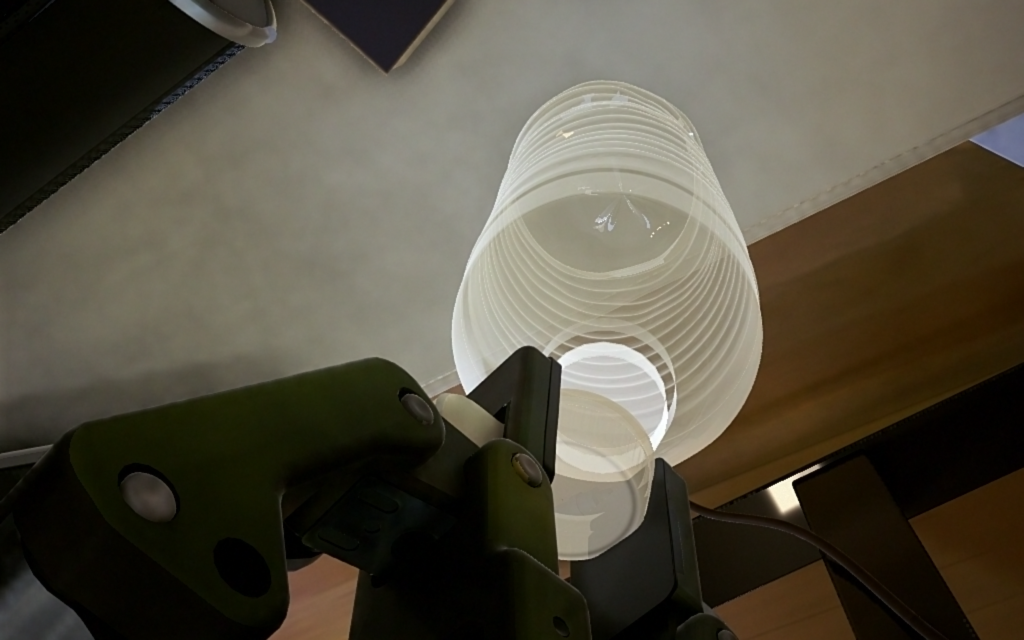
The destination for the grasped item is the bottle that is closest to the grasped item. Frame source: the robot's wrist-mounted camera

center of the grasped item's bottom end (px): (571, 456)
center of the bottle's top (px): (602, 415)
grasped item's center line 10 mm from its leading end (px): (563, 494)
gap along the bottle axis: 4.8 mm
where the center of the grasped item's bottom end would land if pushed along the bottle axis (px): (572, 444)
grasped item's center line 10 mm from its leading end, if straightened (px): (569, 483)
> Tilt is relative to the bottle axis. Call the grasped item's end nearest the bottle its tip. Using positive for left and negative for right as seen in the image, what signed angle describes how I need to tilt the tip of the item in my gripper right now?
4.7°
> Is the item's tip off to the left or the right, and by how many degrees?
The right, 4.7°
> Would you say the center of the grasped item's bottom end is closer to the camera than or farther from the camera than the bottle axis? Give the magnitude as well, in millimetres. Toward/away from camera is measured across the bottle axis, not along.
farther, 5.8 mm
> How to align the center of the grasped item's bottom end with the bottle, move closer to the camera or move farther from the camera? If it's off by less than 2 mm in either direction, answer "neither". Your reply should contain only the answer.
closer
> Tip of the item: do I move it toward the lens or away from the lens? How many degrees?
Away from the lens, 12.1°
